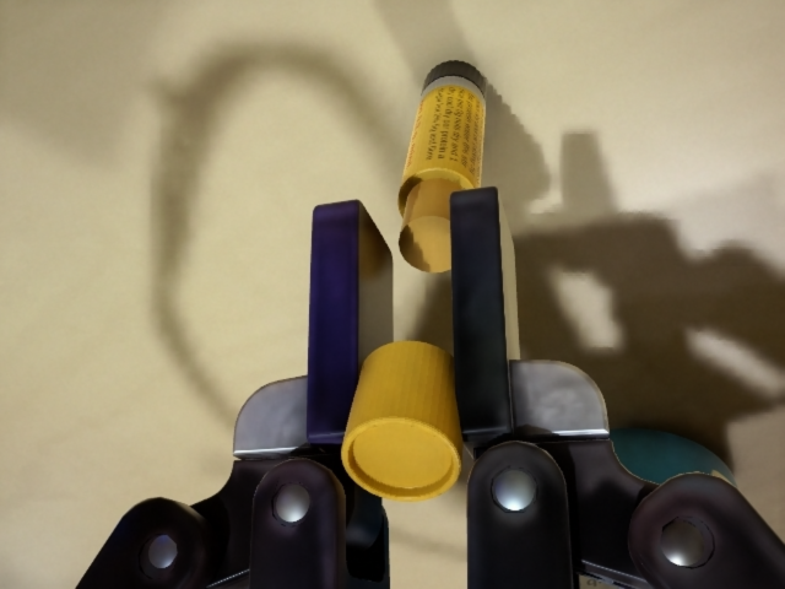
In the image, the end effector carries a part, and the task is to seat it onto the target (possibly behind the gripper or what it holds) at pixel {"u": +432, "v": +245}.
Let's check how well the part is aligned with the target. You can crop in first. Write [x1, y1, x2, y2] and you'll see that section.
[220, 50, 670, 500]
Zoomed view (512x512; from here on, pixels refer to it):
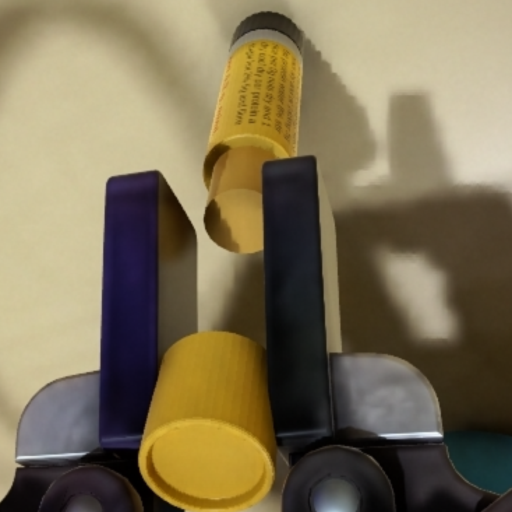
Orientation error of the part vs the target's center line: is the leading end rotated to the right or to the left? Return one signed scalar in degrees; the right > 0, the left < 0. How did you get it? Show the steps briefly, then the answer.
Leading end at [220, 377]
10 mm back along its center line: [211, 435]
If it were straight, that would be at [212, 437]
The difference has a component of 1.0 px to the left
At about 8.69 px/mm, that's 1.0 / 8.69 = 0.1 mm
Its tail end leans asin(0.1 / 10) = 1° that way, so its leading end points to the right
=> 1
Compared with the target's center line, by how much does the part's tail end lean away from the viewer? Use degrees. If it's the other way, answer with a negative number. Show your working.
If it were straight, the part would be seen about 44° from end-on
It's seen about 43° from end-on
Its tail end leans 44 - 43 = 1° toward the viewer, so its leading end points away from the viewer
=> -1
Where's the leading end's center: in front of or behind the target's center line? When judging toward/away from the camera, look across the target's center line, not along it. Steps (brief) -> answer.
Leading end at [220, 377], target at [242, 222]
Gap along the axis ≈ 30.9 mm
Pushed straight on, it lands at [241, 235]
Its miss has a component of 13.2 px away from the viewer
Scale that way ≈ 5.53 px/mm
Offset = 13.2 / 5.53 = 2.4 mm
=> behind
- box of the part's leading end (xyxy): [159, 329, 282, 421]
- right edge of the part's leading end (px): [282, 386]
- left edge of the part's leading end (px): [159, 367]
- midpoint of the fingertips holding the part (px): [225, 200]
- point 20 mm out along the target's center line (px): [229, 306]
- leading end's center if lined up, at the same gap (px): [221, 362]
